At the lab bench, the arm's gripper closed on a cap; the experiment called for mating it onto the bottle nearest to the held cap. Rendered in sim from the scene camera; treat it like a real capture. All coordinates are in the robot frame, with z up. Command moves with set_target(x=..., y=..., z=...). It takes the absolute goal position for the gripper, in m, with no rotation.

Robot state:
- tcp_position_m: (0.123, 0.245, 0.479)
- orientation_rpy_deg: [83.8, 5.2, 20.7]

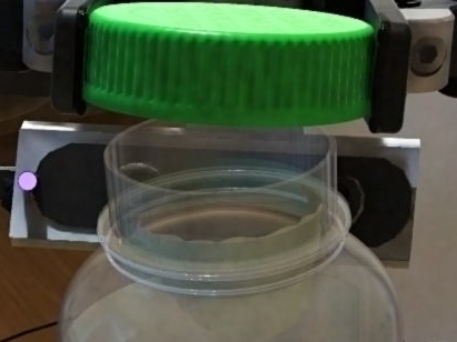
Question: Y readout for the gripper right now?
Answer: 0.245
